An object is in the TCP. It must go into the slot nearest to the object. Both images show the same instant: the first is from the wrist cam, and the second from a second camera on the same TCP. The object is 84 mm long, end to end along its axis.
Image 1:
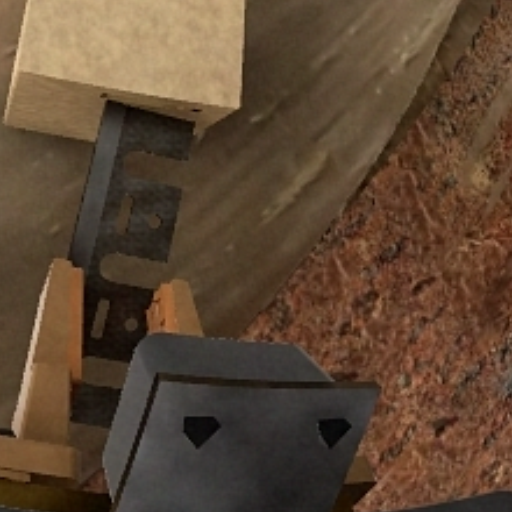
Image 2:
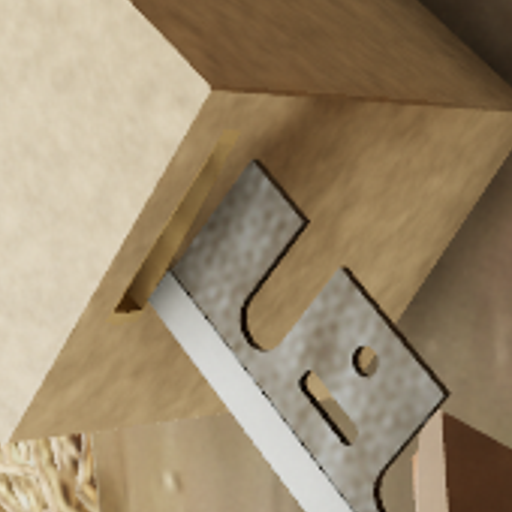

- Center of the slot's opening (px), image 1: (151, 103)
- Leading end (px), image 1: (150, 111)
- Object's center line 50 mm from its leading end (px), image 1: (109, 297)
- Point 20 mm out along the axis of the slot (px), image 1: (143, 179)
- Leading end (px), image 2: (203, 231)
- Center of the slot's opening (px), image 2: (175, 230)
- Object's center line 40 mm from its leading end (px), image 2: (395, 477)
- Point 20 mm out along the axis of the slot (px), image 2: (271, 338)
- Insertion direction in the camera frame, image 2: [-0.62, -0.63, 0.47]
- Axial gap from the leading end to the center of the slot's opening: 1 mm
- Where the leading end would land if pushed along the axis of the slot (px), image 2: (198, 224)
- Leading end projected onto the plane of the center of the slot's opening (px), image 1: (150, 107)

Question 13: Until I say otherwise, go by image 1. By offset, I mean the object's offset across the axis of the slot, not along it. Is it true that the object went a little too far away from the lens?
Yes

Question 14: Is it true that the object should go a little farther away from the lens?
No

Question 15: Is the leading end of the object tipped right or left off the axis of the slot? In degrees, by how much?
Right, 5 deg

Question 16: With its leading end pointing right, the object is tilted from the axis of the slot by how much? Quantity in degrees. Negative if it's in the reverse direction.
5
